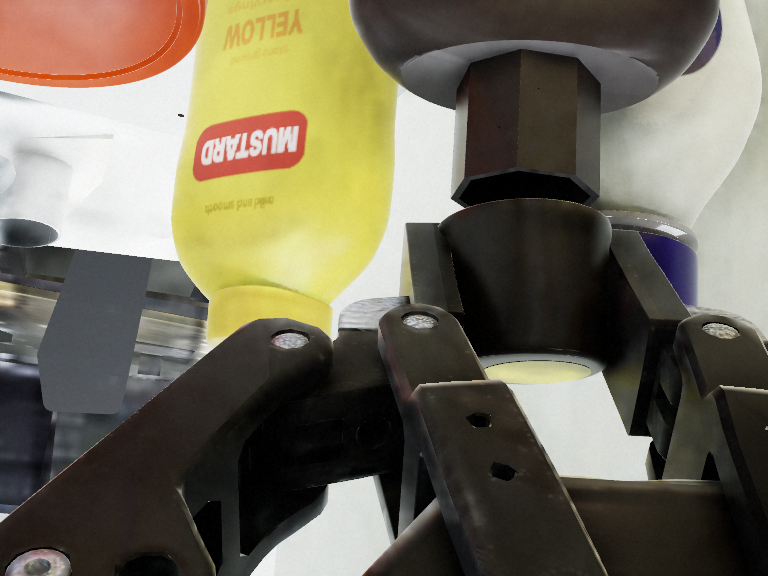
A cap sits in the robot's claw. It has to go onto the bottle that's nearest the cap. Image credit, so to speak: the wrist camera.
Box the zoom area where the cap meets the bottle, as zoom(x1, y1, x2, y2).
zoom(370, 60, 700, 390)
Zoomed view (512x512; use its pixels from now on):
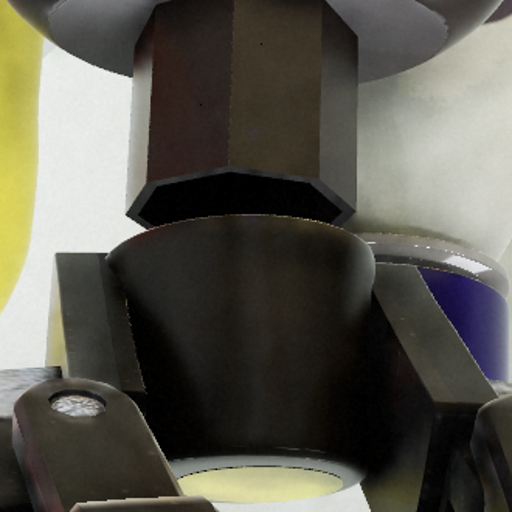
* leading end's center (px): [236, 265]
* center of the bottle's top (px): [238, 213]
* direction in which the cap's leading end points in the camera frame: [0.02, -0.96, 0.30]
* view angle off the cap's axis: 69°
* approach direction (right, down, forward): [0.07, -0.96, 0.28]
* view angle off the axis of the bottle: 68°
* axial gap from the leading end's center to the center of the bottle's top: 0.4 cm
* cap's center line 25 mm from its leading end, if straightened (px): [229, 471]
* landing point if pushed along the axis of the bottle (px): [237, 234]
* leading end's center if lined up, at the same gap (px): [237, 245]

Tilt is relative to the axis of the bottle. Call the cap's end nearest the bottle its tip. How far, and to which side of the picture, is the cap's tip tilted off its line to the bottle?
3° to the left

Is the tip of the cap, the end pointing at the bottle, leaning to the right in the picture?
No

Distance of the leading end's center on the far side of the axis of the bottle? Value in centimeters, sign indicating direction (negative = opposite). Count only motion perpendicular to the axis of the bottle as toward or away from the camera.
+0.6

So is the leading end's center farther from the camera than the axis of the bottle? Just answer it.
yes
